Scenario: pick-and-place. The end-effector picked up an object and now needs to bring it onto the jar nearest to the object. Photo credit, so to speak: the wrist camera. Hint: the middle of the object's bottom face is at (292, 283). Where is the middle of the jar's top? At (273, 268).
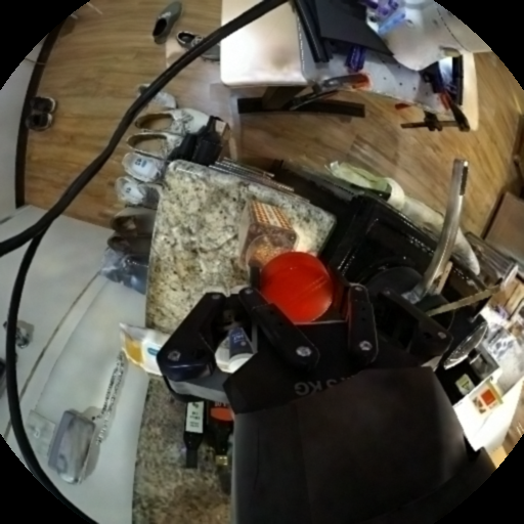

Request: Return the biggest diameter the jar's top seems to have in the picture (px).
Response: 52 px
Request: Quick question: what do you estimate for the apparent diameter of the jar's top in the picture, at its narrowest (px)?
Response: 44 px
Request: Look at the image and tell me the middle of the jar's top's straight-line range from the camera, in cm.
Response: 20.7 cm
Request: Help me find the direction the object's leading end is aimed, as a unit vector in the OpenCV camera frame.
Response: [-0.04, -0.45, 0.89]
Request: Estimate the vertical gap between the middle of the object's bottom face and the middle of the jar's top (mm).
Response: 36.9 mm
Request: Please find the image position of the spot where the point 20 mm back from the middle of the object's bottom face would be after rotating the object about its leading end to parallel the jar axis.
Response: (299, 299)
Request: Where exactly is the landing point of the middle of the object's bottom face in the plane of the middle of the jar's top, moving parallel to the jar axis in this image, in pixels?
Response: (283, 260)
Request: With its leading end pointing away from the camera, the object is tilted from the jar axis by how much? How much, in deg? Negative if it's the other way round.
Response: 4
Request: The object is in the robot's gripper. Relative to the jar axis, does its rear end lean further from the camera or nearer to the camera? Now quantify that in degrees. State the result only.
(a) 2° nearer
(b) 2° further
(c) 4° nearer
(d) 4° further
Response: c
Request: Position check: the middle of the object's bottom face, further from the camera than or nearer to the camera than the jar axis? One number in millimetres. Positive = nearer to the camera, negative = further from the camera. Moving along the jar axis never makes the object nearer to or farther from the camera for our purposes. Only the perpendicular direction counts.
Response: 4.1
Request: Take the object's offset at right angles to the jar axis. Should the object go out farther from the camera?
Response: Yes
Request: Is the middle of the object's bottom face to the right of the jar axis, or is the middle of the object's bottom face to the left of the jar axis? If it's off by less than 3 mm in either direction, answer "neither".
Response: Right
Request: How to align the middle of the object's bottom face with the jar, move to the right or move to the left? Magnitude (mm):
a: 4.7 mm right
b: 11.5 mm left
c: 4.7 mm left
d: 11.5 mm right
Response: b
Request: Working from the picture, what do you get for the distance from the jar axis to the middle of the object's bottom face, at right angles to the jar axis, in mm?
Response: 12.2 mm
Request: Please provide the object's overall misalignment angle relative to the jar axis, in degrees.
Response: 5°
